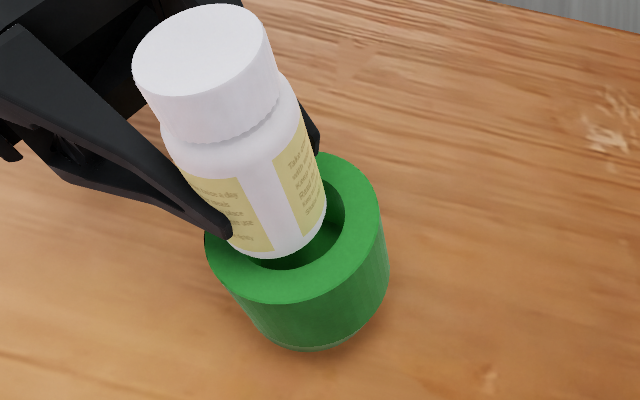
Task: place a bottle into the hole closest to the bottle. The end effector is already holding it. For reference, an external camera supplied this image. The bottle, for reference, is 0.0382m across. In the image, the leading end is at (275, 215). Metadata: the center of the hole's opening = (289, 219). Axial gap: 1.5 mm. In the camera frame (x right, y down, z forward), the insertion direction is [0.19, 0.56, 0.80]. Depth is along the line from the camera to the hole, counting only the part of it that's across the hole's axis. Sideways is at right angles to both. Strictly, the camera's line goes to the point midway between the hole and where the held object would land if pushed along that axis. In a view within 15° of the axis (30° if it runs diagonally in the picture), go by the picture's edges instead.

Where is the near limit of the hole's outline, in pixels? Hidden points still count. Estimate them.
(310, 263)
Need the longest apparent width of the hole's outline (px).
114 px
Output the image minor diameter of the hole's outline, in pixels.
92 px
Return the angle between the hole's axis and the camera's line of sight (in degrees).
36°
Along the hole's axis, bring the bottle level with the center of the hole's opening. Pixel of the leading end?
(276, 217)
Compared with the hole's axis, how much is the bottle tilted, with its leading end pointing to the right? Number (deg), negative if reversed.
-1
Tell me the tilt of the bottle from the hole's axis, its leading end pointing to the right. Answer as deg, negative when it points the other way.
-1
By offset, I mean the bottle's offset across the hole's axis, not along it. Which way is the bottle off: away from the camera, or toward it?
away
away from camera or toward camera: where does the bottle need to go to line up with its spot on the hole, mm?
toward camera, 3.1 mm
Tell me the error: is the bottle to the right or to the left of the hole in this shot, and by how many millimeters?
To the left, 3.7 millimeters
